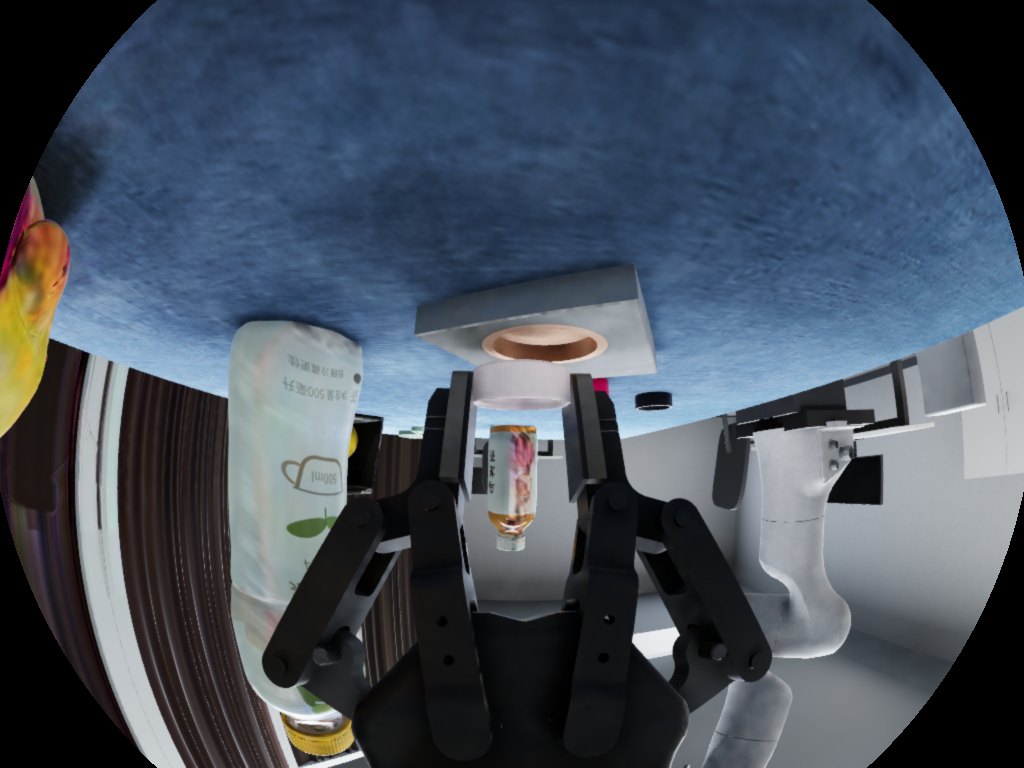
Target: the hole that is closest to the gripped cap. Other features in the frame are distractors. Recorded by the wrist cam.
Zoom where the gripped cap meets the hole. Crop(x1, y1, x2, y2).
crop(420, 250, 670, 500)
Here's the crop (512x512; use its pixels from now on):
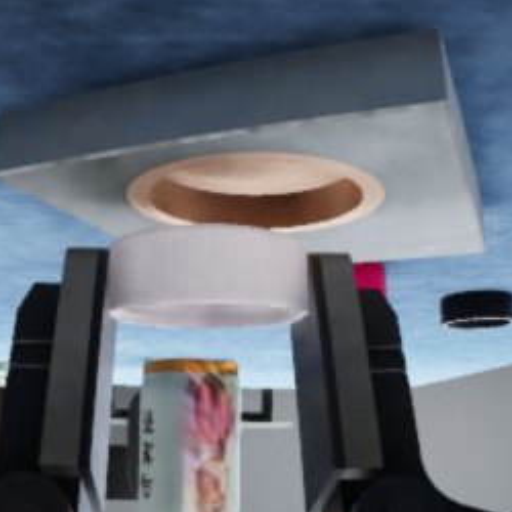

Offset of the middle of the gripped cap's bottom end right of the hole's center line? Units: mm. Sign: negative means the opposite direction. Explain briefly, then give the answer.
Leading end at (207, 246), hole at (255, 199)
Gap along the axis ≈ 9.0 mm
Pushed straight in, it lands at (208, 193)
Its miss has a component of 47.3 px left
Scale that way ≈ 6.01 px/mm
Offset = 47.3 / 6.01 = 7.9 mm
Answer: -7.9

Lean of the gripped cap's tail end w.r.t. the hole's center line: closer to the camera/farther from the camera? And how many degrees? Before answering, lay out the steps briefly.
Leading end at (207, 246)
10 mm back along its center line: (207, 307)
If it were straight, that would be at (206, 307)
The difference has a component of 0.3 px farther from the camera
At about 1.07 px/mm, that's 0.3 / 1.07 = 0.3 mm
Its tail end leans asin(0.3 / 10) = 2° that way, so its leading end points closer to the camera
Answer: 2° farther

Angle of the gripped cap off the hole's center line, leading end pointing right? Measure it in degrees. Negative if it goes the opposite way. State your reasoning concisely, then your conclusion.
Leading end at (207, 246)
10 mm back along its center line: (207, 307)
If it were straight, that would be at (206, 307)
The difference has a component of 0.6 px right
At about 6.31 px/mm, that's 0.6 / 6.31 = 0.1 mm
Its tail end leans asin(0.1 / 10) = 1° that way, so its leading end points left
Answer: -1

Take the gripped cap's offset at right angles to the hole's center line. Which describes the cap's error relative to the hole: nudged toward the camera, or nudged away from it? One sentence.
It's nudged toward the camera.
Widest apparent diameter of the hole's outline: 215 px
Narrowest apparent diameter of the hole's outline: 67 px
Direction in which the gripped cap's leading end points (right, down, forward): [0.01, -0.98, 0.19]
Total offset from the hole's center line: 8.5 mm
